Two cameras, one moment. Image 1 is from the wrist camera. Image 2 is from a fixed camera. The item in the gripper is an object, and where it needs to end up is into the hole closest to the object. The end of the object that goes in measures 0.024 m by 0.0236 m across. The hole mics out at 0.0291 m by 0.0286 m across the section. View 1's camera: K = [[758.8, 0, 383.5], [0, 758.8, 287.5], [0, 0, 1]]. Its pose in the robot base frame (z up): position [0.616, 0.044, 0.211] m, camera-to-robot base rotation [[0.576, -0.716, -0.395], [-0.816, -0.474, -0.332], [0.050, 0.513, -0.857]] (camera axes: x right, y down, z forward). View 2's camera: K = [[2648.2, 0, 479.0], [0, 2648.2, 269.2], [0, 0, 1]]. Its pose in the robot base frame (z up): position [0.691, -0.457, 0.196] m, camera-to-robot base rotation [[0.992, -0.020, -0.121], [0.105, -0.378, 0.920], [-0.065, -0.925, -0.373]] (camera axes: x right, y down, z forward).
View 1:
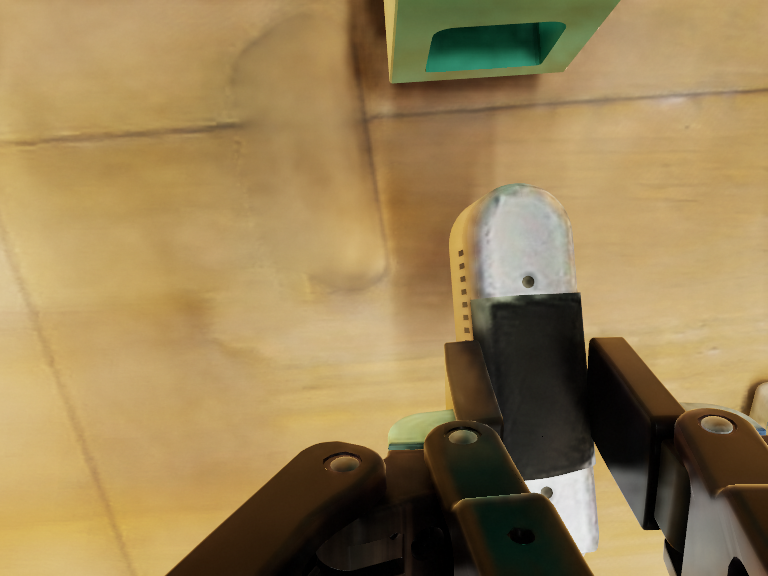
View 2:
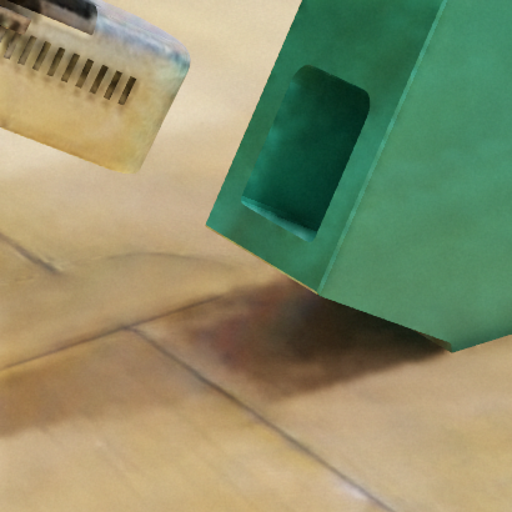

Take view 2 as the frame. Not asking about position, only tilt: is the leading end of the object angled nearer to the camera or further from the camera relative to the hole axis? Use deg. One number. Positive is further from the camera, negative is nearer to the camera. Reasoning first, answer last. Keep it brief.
Leading end at (160, 107)
30 mm back along its center line: (15, 49)
If it were straight, that would be at (14, 49)
The difference has a component of 0.7 px nearer to the camera
At about 2.65 px/mm, that's 0.7 / 2.65 = 0.3 mm
Its back end leans asin(0.3 / 30) = 1° that way, so its leading end points further from the camera
So: 1
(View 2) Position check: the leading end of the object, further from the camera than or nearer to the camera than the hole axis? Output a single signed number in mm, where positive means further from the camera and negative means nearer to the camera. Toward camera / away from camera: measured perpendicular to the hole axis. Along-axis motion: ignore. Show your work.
View 2: leading end at (160, 107), hole at (305, 150)
View 1: leading end at (504, 190), hole at (491, 48)
Let g be the gap along the axis, d the offset away from view 2's camera, and s the offset downward in view 2
s ≈ 2.5 mm
In view 2 it looks 26.4 mm out along the axis: 0.84 g + 0.54 d = 26.4
In view 1 it looks 0.4 mm across the axis (right is positive): -0.99 d - 0.12 s = 0.4
Solving: g = 31.9 mm, d = -0.7 mm
So: -0.7
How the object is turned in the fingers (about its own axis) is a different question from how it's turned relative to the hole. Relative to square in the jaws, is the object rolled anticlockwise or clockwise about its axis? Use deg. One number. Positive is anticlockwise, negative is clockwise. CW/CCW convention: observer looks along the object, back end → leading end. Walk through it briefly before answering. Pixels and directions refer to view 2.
Across its leading end, its midline runs from (131, 166) to (189, 48)
Square in the fingers, that would run from (134, 168) to (186, 46)
So it's rolled about 6° clockwise
So: -6
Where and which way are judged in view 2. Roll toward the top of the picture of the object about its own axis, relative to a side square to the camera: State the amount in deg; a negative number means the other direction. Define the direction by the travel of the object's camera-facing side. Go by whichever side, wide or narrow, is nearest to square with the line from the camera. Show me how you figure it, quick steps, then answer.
Across its leading end, its midline runs from (131, 166) to (189, 48)
Square to the camera, that would run from (135, 168) to (184, 46)
So it's rolled about 9° toward the bottom of the picture
So: -9
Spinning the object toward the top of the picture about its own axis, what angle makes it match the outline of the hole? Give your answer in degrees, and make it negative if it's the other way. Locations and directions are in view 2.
5
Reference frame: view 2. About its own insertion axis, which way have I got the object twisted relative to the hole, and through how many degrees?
Clockwise, through 5 degrees.
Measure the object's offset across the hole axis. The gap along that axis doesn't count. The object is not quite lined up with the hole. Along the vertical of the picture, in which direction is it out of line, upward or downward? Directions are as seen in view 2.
Downward
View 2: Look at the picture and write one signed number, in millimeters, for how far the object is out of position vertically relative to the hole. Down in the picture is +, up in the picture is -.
+2.5 mm
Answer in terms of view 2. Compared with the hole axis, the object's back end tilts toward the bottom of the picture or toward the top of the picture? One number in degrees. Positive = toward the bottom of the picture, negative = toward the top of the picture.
0
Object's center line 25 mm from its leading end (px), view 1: (513, 299)
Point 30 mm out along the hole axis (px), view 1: (501, 180)
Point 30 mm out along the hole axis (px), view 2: (171, 96)
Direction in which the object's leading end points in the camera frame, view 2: [0.74, 0.29, 0.61]
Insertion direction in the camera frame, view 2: [0.75, 0.29, 0.60]
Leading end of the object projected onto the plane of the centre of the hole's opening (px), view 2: (302, 164)
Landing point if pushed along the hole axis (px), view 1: (494, 52)
